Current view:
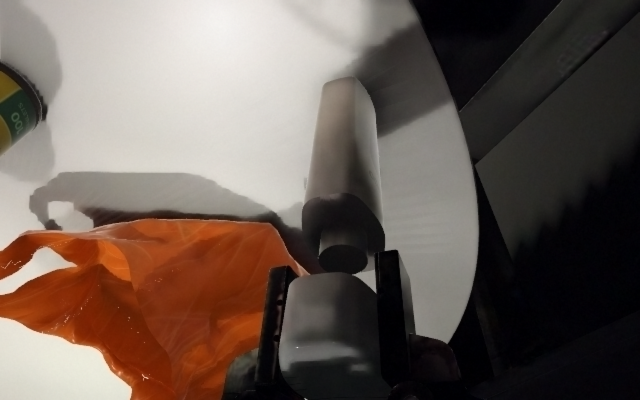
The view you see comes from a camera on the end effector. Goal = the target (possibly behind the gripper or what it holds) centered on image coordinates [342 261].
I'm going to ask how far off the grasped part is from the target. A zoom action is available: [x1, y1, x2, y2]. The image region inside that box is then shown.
[240, 160, 480, 400]
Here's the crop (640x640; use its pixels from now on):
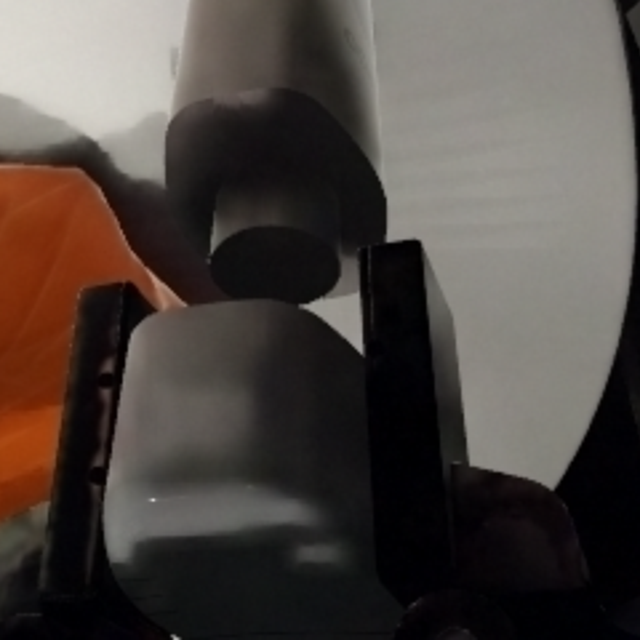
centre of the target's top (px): (274,270)

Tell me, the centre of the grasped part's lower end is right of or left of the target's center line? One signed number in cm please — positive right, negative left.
0.01

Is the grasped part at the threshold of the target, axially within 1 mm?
no

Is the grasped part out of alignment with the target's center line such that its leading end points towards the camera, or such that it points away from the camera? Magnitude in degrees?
towards, 1°
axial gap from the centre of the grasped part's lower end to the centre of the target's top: 2.33 cm

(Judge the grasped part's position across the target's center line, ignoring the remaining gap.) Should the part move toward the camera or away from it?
away

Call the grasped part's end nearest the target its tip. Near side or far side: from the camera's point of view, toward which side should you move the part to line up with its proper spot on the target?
Far side
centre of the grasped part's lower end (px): (268,414)
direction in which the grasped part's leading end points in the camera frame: [0.09, -0.68, 0.73]
